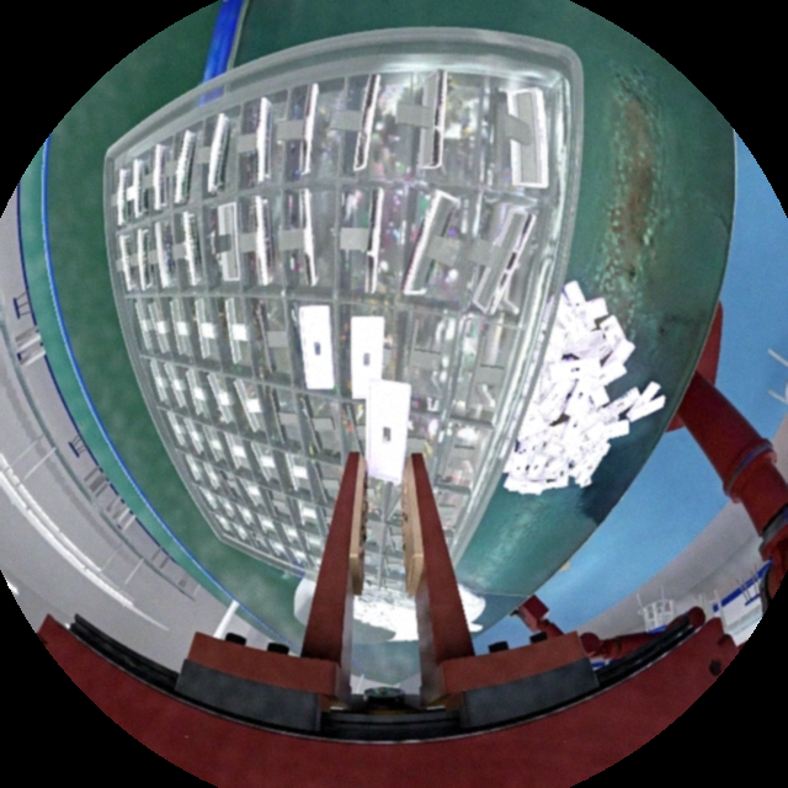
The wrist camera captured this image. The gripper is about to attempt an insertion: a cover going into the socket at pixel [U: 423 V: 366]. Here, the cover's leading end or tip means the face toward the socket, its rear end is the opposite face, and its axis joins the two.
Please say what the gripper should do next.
Move the cover 3.0 mm to the right and 9.1 mm toward the viewer. Then guide it straight in.
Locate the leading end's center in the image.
[387, 432]
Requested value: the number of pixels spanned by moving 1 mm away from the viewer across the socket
2.4
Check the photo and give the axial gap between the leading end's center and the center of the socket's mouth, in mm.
30.9 mm
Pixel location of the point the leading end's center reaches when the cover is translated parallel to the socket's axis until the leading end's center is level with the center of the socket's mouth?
[408, 383]
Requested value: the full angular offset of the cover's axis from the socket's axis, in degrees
2°
